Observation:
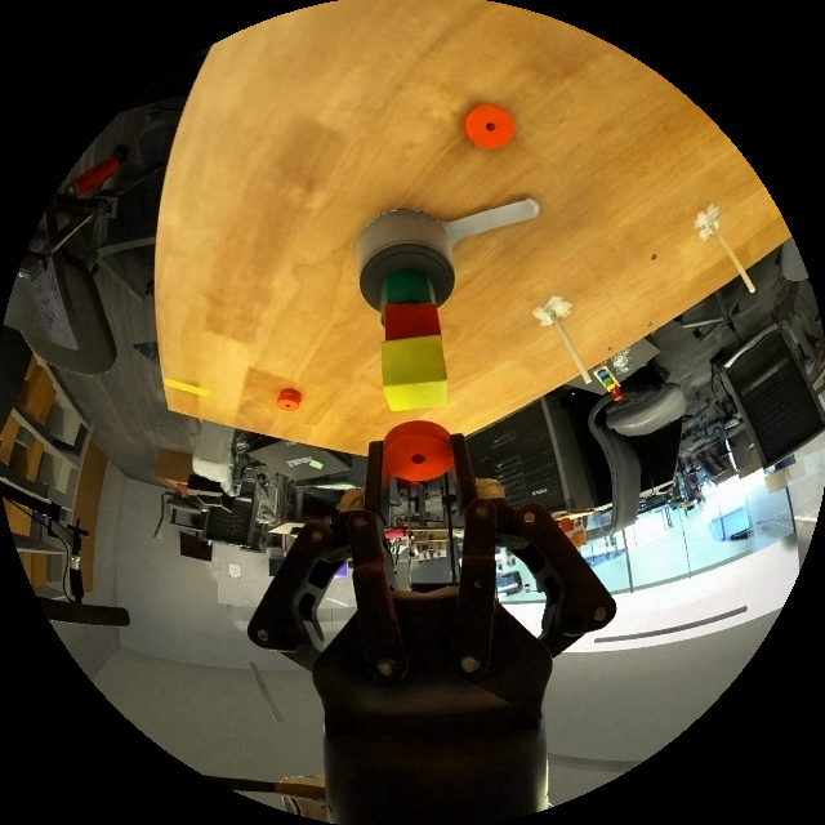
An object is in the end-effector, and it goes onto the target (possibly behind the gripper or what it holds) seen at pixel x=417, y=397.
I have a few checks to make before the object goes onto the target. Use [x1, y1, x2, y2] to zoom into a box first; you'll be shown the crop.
[320, 320, 470, 470]
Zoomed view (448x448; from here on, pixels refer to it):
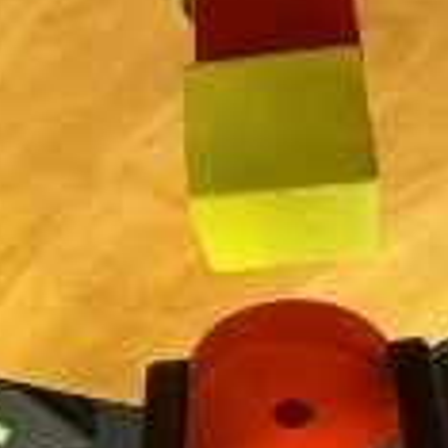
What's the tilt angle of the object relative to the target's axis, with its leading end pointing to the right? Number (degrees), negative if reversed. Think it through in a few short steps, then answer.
Leading end at (291, 372)
10 mm back along its center line: (294, 416)
If it were straight, that would be at (296, 426)
The difference has a component of 1.0 px to the left
At about 5.95 px/mm, that's 1.0 / 5.95 = 0.2 mm
Its rear end leans asin(0.2 / 10) = 1° that way, so its leading end points to the right
Answer: 1
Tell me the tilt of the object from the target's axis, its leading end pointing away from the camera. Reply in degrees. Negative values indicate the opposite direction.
21
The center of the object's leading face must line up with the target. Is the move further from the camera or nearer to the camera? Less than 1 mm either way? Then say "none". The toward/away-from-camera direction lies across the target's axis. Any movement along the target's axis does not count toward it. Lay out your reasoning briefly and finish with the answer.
Leading end at (291, 372), target at (289, 231)
Gap along the axis ≈ 27.3 mm
Pushed straight on, it lands at (280, 238)
Its miss has a component of 6.0 px further from the camera
Scale that way ≈ 2.75 px/mm
Offset = 6.0 / 2.75 = 2.2 mm
Answer: nearer
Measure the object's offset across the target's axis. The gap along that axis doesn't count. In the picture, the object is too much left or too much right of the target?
Too much left
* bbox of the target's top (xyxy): [185, 179, 380, 276]
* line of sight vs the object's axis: 47°
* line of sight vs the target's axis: 59°
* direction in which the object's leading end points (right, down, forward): [-0.03, -0.65, 0.76]
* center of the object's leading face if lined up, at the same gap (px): (301, 366)
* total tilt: 21°
